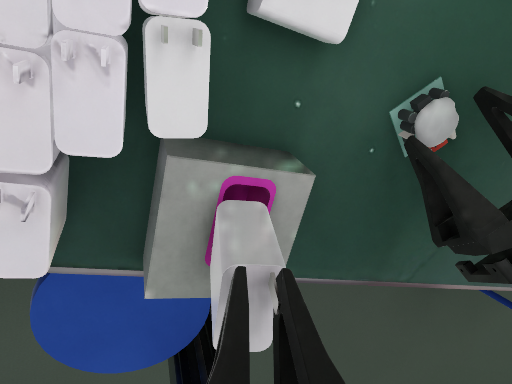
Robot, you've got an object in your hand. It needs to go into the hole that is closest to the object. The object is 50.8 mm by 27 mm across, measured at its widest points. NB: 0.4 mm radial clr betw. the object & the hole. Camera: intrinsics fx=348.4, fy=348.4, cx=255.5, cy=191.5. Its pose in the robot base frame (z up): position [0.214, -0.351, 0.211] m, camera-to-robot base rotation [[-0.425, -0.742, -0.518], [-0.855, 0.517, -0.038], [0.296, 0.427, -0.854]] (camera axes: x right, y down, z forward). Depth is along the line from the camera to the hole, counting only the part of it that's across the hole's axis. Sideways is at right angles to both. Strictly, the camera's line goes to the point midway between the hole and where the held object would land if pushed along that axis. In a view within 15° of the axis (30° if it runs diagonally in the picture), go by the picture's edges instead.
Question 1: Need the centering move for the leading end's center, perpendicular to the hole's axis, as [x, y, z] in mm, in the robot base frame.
[-1.7, -4.6, 0.0]
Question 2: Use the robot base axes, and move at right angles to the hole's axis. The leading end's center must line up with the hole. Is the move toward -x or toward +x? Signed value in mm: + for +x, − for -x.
-1.7
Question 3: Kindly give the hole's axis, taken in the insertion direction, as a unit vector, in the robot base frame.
[0.00, 0.00, -1.00]
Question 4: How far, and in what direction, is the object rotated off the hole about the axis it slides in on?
6 degrees counterclockwise
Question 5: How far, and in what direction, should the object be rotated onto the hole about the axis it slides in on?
6 degrees clockwise
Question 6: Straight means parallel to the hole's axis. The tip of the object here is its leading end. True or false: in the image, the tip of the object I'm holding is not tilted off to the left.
True
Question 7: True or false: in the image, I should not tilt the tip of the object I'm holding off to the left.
False
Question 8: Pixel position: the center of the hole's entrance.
[239, 225]
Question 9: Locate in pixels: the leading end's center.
[237, 240]
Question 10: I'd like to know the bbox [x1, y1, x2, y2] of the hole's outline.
[208, 182, 272, 262]
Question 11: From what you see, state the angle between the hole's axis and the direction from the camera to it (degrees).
35 degrees
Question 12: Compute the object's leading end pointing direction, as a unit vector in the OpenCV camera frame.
[-0.14, -0.47, 0.87]
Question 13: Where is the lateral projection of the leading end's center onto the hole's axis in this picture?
[246, 238]
